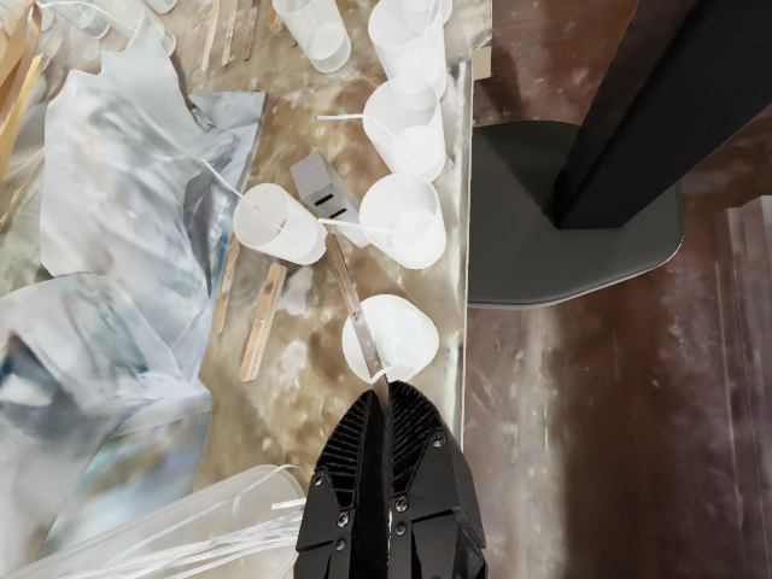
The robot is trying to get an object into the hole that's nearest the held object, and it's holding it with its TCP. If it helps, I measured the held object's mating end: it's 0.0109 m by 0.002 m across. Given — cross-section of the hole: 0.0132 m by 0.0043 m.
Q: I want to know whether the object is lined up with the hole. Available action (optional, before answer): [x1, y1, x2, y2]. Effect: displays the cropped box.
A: [230, 160, 380, 310]
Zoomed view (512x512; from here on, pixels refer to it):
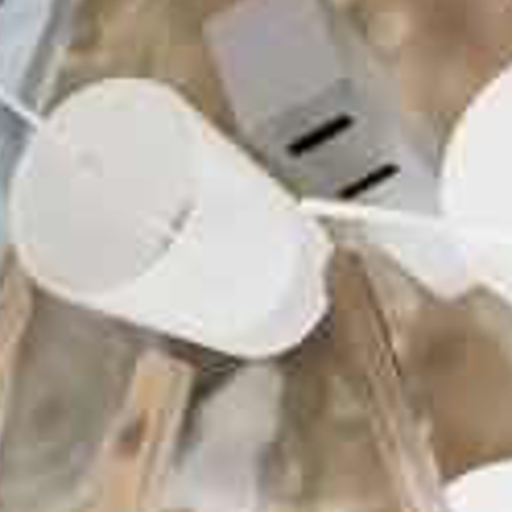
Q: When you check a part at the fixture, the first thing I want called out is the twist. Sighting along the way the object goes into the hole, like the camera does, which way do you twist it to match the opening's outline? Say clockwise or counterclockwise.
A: clockwise
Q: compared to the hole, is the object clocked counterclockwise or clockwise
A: counterclockwise
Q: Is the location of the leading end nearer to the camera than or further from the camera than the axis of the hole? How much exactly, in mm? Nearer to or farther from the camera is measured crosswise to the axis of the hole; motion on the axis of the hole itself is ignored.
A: 4 mm further
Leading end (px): (334, 252)
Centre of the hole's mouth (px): (320, 135)
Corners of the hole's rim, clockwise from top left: (286, 146), (343, 114), (353, 124), (297, 156)
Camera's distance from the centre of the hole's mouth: 21.1 cm
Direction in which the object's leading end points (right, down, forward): [-0.35, -0.89, 0.29]
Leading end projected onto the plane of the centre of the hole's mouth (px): (298, 156)
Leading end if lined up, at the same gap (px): (357, 233)
